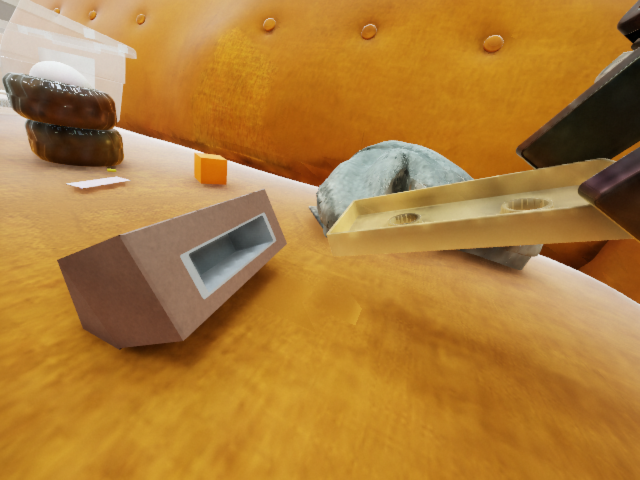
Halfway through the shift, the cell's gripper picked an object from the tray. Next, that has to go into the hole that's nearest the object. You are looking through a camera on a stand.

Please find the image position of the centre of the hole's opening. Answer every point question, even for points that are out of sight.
[241, 246]
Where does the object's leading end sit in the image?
[343, 224]
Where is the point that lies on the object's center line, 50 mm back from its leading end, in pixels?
[480, 207]
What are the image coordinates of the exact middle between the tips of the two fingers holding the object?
[567, 191]
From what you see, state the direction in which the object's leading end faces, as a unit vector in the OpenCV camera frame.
[-0.89, 0.09, 0.45]
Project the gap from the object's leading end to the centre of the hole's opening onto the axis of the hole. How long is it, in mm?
33 mm
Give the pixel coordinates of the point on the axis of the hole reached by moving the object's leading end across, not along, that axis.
[320, 223]
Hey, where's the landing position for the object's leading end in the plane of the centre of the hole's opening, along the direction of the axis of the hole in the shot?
[281, 241]
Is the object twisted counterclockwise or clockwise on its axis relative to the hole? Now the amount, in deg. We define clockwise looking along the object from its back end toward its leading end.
counterclockwise, 5.0°
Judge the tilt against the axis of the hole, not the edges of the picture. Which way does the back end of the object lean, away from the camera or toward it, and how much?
Toward the camera, 6.8 degrees.
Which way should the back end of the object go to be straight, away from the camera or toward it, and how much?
Away from the camera, 6.8 degrees.
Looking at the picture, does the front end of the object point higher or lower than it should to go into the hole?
higher
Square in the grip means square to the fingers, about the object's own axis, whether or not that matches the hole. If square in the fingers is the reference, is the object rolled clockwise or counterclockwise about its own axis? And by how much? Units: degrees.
clockwise, 3.4°
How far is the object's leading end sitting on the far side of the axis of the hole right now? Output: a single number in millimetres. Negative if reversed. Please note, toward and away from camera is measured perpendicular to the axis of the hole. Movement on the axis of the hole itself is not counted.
+29
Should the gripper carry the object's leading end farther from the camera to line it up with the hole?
no
